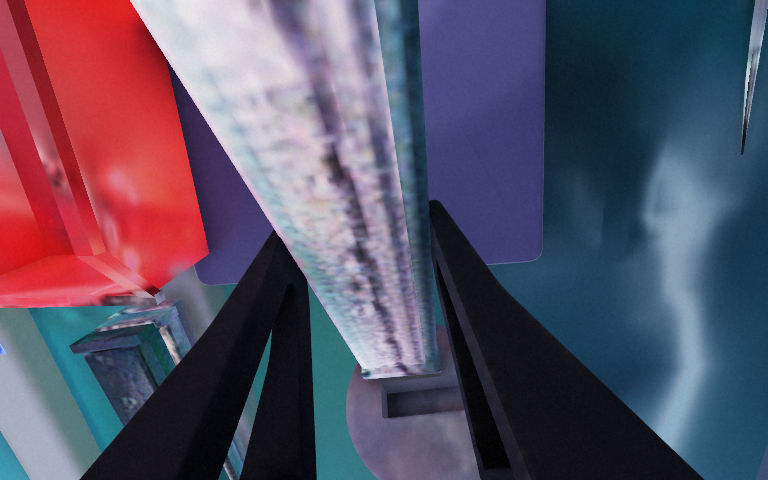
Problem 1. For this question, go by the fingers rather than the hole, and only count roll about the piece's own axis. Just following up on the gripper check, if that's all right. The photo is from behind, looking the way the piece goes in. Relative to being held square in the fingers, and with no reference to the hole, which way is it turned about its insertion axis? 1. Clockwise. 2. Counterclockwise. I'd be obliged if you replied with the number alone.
1

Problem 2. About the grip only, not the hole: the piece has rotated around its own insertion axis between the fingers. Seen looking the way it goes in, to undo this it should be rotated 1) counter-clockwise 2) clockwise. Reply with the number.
1

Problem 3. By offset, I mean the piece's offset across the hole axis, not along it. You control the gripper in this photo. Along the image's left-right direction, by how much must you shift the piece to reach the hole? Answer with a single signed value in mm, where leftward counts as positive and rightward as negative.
-5.1 mm

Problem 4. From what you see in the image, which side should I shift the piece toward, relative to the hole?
The right

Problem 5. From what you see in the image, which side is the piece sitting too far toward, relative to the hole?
The left

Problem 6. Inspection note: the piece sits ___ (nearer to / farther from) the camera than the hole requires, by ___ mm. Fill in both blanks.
Farther from, 16.5 mm

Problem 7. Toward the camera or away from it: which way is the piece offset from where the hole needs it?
Away

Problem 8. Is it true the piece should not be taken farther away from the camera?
Yes

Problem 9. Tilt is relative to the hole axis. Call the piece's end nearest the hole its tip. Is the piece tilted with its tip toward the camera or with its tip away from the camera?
It's tilted 3° with its tip away from the camera.
